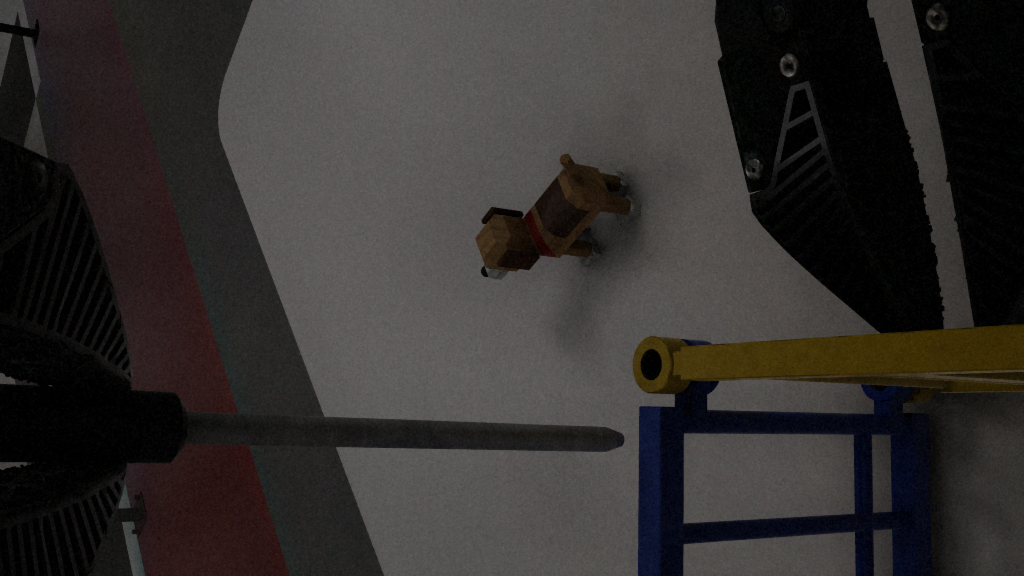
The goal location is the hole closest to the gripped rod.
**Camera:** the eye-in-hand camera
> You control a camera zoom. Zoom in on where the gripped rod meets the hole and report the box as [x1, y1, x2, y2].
[470, 310, 720, 560]
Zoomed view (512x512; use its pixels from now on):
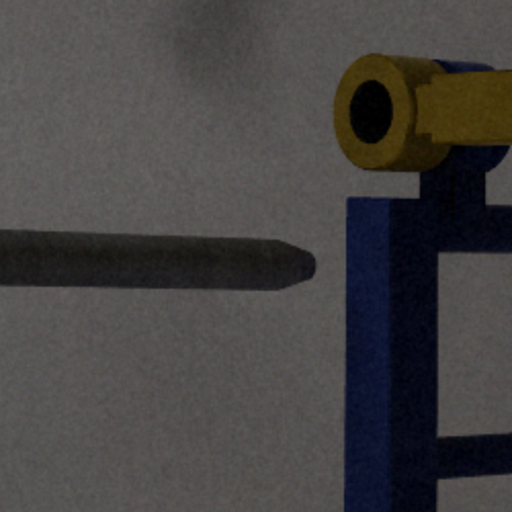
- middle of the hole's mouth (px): (370, 112)
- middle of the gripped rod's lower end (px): (306, 265)
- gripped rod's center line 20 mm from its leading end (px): (175, 262)
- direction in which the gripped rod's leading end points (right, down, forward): [0.80, 0.10, 0.60]
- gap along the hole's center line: 6.2 mm
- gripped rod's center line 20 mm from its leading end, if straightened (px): (172, 265)
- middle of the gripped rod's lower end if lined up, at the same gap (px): (331, 109)
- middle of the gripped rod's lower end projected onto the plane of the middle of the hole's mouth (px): (345, 265)
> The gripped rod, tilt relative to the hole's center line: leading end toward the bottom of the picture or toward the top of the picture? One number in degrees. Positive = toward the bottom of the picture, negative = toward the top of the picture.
+1
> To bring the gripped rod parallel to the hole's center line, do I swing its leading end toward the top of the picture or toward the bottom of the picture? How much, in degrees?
1° up
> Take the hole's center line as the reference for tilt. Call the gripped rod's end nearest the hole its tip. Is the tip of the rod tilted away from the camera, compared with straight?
Yes
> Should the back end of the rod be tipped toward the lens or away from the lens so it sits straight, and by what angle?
Away from the lens, 2°
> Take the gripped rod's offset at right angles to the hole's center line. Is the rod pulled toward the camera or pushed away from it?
pushed
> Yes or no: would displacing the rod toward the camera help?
Yes
